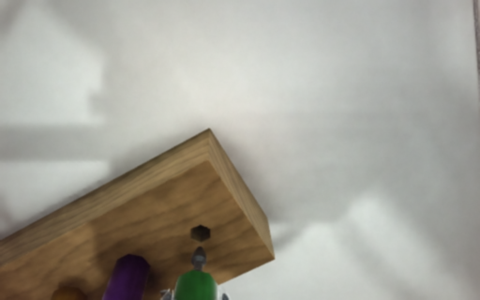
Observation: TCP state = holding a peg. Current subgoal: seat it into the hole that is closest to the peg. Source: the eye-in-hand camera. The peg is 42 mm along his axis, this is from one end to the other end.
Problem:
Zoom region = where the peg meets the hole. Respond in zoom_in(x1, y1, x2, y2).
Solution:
zoom_in(170, 190, 280, 300)
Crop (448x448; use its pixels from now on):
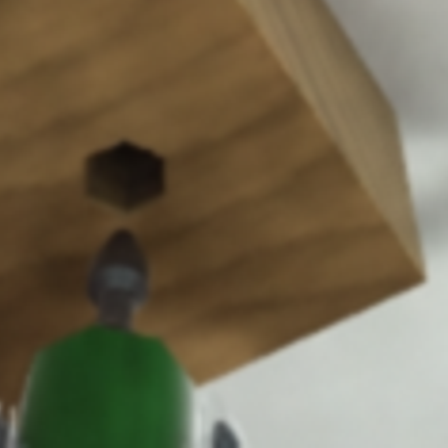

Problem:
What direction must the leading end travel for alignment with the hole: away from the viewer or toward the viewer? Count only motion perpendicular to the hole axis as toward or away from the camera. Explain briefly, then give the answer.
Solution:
Leading end at (123, 235), hole at (125, 178)
Gap along the axis ≈ 4.1 mm
Pushed straight in, it lands at (125, 202)
Its miss has a component of 23.4 px away from the viewer
Scale that way ≈ 10.26 px/mm
Offset = 23.4 / 10.26 = 2.3 mm
So: Toward

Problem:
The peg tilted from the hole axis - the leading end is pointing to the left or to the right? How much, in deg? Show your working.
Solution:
Leading end at (123, 235)
10 mm back along its center line: (114, 327)
If it were straight, that would be at (117, 328)
The difference has a component of 3.4 px to the left
At about 14.0 px/mm, that's 3.4 / 14.0 = 0.2 mm
Its rear end leans asin(0.2 / 10) = 1° that way, so its leading end points to the right
So: Right, 1°
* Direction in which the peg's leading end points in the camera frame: [-0.03, -0.43, 0.90]
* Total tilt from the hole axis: 1°
